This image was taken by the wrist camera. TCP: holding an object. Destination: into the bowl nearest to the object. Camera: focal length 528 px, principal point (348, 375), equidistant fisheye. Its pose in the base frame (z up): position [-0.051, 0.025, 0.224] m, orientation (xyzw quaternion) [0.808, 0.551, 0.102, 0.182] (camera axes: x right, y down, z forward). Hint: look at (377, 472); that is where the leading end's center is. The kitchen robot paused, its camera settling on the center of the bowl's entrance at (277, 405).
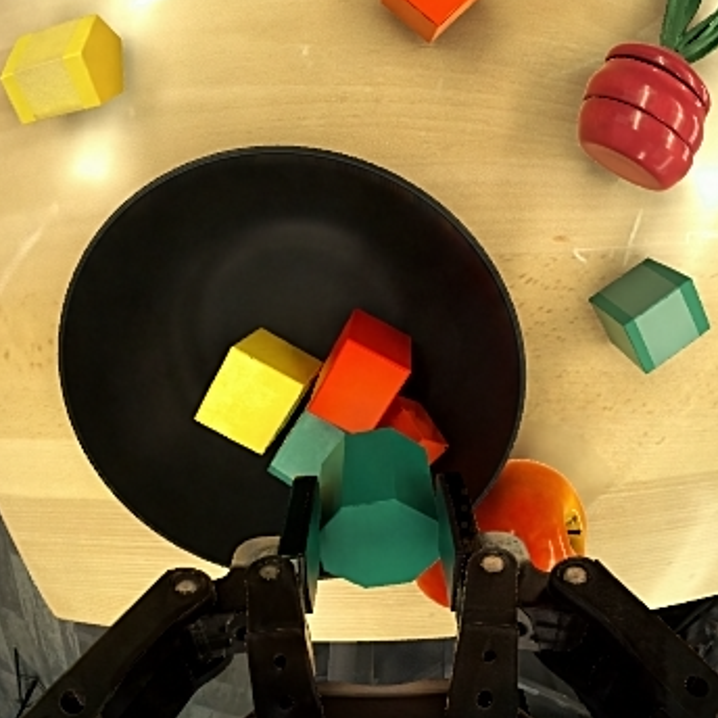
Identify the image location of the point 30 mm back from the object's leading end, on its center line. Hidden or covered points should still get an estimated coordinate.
(378, 532)

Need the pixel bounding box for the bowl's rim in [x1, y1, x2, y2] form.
[62, 154, 518, 577]

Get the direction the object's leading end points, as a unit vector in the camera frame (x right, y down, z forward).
[0.03, -0.47, 0.88]

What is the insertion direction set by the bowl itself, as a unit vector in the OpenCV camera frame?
[0.04, -0.41, 0.91]

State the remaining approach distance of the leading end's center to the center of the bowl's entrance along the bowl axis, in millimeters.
4.2 mm

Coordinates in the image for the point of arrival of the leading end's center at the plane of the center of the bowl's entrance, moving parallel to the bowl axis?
(376, 465)

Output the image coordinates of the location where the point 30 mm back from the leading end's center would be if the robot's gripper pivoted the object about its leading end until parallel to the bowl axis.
(377, 527)

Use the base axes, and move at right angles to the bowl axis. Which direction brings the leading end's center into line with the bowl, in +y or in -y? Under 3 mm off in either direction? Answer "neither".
-y

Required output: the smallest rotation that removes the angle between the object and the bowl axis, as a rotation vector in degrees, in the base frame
[-1, -4, 0]

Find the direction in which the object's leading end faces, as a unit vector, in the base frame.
[-0.07, 0.02, -1.00]

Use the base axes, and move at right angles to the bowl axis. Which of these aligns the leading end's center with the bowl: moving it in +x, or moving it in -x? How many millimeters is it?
-x, 35.1 mm

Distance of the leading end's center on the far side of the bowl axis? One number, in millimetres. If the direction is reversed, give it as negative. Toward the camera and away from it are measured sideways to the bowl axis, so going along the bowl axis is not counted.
19.1

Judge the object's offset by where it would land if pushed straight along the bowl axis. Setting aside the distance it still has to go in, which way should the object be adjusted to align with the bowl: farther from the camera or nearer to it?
Nearer

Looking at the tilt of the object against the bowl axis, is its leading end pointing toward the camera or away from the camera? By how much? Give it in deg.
toward, 4 degrees

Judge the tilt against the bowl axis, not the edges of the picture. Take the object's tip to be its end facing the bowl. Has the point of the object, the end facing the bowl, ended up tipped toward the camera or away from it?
Toward the camera
